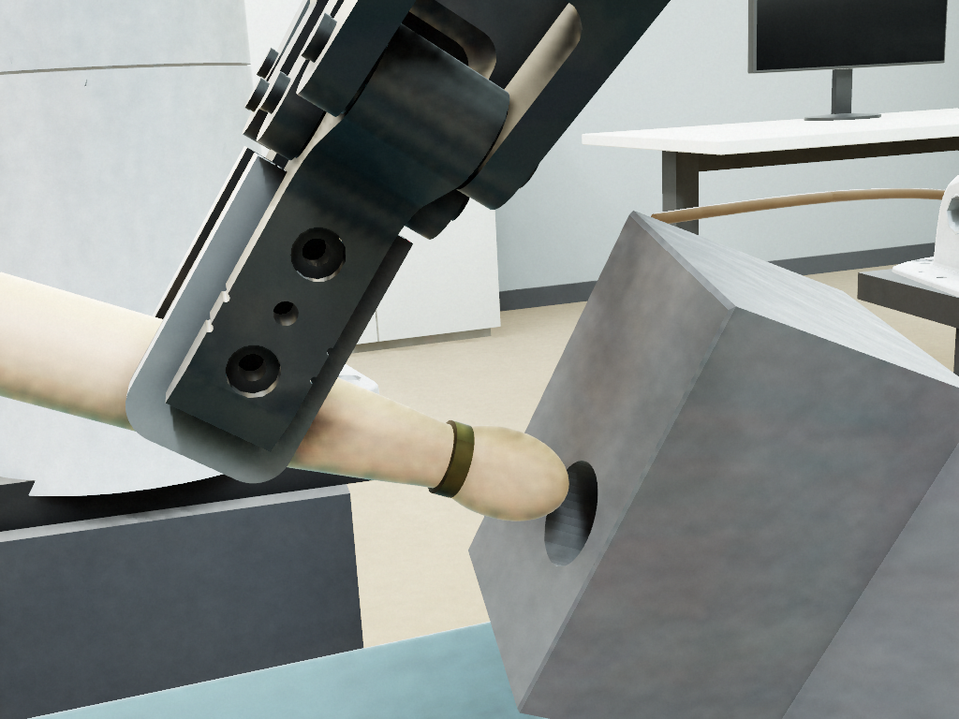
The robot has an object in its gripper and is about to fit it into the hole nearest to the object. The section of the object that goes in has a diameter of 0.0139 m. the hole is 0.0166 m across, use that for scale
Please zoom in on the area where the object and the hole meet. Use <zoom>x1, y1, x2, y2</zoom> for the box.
<zoom>180, 170, 680, 670</zoom>
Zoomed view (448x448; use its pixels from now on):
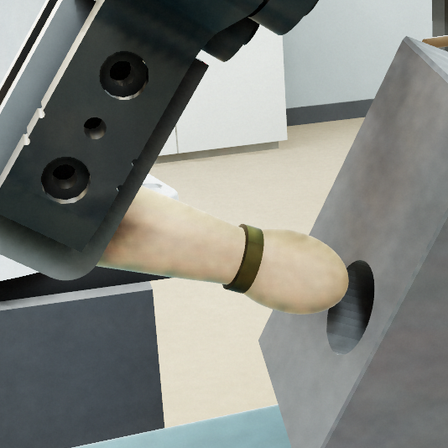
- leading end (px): (344, 286)
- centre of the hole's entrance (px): (349, 307)
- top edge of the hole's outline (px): (361, 260)
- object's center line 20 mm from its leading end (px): (238, 257)
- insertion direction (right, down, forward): [0.90, 0.28, 0.33]
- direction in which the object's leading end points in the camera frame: [0.90, 0.28, 0.32]
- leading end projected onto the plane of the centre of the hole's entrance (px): (351, 288)
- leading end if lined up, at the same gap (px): (342, 305)
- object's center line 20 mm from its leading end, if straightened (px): (239, 257)

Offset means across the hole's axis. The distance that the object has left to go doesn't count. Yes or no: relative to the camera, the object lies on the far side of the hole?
Yes

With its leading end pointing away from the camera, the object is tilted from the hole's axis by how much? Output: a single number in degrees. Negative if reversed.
-1
